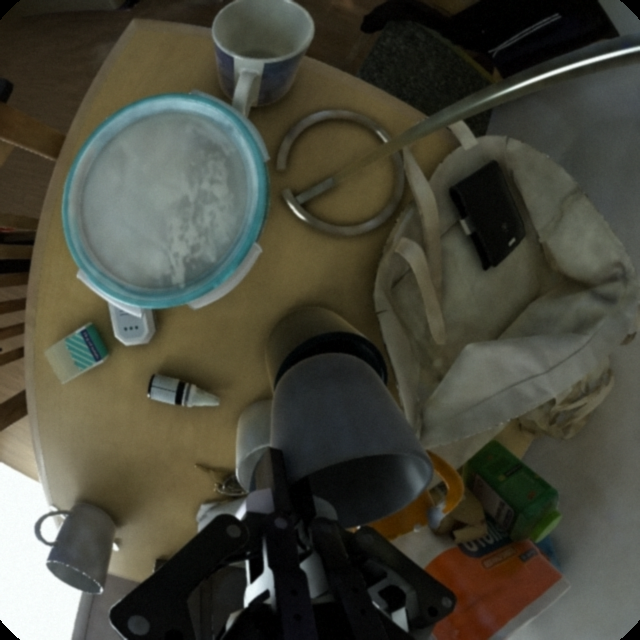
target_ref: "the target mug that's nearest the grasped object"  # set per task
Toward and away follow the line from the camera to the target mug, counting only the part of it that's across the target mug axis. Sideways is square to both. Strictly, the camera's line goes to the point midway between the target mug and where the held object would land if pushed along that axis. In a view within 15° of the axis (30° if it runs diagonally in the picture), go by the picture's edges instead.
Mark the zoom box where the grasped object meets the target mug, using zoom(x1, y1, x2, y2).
zoom(170, 290, 490, 610)
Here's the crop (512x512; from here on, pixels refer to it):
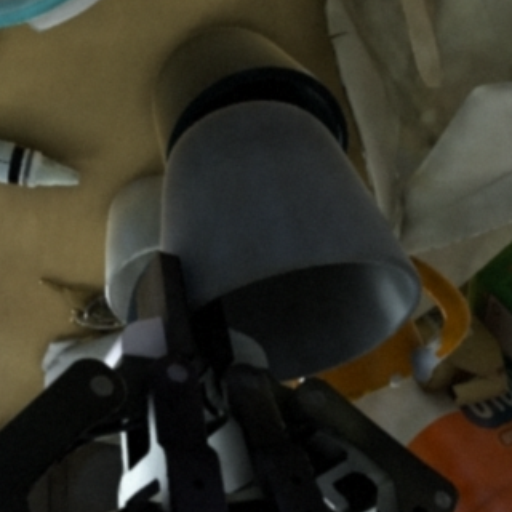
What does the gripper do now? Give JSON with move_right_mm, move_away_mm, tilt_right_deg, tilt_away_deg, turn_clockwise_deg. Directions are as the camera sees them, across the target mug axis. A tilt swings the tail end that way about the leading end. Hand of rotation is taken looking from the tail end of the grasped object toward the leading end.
{"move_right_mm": 6.8, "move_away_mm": 12.2, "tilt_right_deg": 10, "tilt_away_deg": -11, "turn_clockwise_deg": 0}
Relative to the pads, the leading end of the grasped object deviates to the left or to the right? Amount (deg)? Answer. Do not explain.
1 deg left
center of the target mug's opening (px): (263, 159)
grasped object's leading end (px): (250, 168)
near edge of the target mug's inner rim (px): (223, 90)
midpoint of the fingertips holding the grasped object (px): (174, 275)
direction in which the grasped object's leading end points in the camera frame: [-0.17, -0.48, 0.86]
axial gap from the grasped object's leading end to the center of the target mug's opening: 20 mm
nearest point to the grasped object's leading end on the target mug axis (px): (275, 180)
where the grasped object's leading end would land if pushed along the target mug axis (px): (240, 148)
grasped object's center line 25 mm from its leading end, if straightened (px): (267, 197)
